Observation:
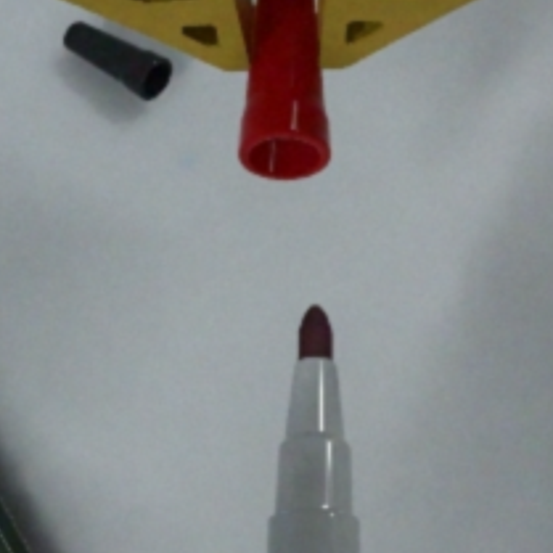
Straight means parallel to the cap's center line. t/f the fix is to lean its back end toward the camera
false
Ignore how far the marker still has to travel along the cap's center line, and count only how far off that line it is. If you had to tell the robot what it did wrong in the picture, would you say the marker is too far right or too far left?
I'd say it's too far right.
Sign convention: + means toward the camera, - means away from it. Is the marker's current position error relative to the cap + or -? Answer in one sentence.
The error is +.
